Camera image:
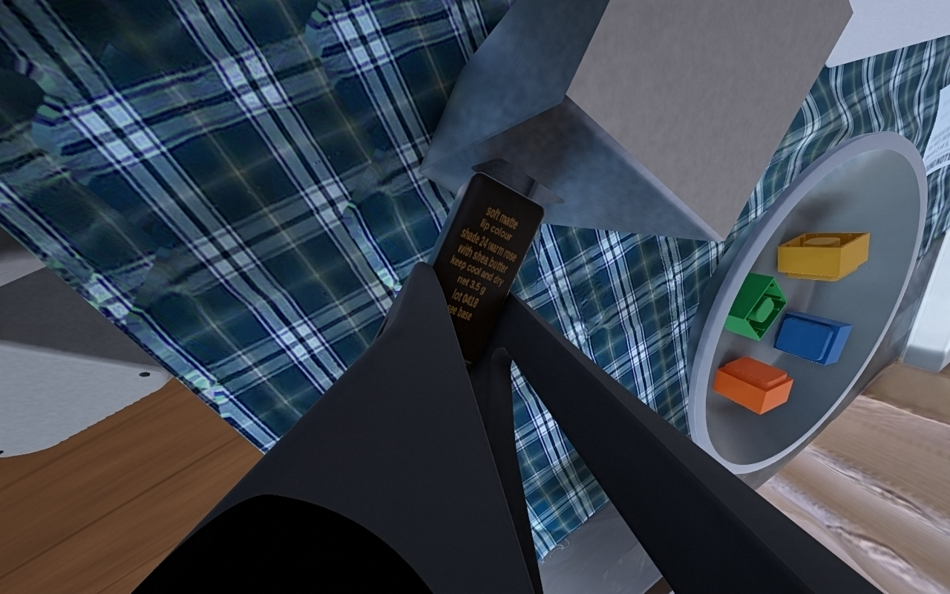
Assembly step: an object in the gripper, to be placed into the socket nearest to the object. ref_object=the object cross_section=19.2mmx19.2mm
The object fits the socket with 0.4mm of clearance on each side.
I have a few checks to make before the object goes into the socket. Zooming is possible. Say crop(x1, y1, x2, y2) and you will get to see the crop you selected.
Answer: crop(400, 140, 620, 360)
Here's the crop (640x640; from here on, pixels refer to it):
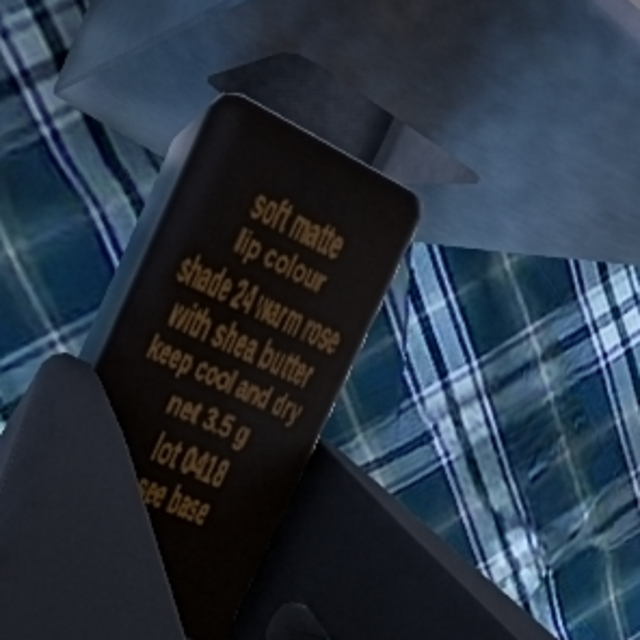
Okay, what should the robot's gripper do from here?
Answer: Roll the object 10 degrees clockwise, as seen from its tail end. Move the object 1.9 mm right. Then push it straight in.
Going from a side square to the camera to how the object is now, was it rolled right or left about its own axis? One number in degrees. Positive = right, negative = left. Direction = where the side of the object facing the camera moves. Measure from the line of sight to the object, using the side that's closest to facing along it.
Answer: 13
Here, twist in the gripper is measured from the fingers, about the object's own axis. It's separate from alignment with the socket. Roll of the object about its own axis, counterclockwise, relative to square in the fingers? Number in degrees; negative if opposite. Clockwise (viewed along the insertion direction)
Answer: 7
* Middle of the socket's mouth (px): (336, 128)
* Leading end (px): (298, 156)
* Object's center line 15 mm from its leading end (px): (225, 317)
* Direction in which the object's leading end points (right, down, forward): [0.42, -0.91, -0.09]
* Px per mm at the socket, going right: 11.7
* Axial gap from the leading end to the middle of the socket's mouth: 3.6 mm
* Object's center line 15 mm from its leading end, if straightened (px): (224, 317)
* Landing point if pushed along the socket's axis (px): (317, 117)
